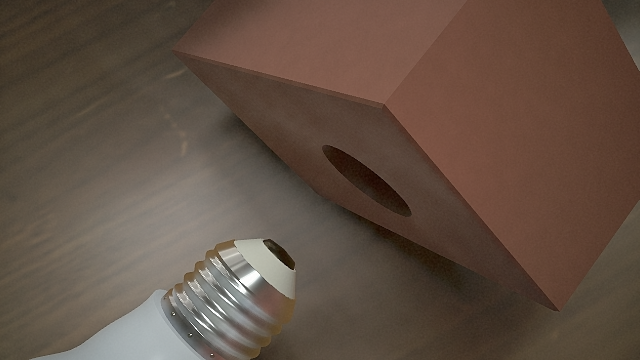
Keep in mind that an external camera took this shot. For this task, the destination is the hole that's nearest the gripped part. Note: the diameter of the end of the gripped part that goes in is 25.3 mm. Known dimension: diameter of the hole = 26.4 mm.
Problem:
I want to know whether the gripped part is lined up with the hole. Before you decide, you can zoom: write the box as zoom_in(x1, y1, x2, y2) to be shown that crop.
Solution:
zoom_in(140, 10, 490, 360)
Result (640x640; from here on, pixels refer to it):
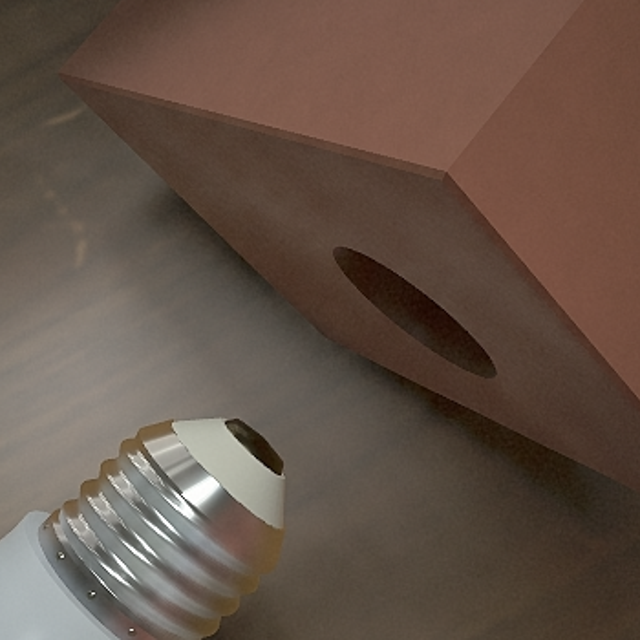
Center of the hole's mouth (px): (413, 313)
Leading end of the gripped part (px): (263, 437)
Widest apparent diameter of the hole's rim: 206 px
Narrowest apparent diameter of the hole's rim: 42 px
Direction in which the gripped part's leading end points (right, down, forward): [0.69, -0.72, -0.01]
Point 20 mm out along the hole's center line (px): (317, 435)
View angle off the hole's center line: 78°
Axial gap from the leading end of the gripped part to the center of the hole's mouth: 24 mm
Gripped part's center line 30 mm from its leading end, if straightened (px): (111, 627)
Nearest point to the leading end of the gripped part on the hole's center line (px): (295, 461)
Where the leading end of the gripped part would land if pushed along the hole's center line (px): (380, 290)

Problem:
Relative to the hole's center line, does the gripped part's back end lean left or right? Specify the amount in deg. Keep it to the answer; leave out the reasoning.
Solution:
Left, 5°

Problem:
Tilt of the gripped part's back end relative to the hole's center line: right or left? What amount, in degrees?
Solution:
Left, 5°

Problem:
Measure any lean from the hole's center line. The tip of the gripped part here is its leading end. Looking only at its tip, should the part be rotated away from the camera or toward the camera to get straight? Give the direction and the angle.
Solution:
Away from the camera, 10°
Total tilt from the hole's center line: 11°
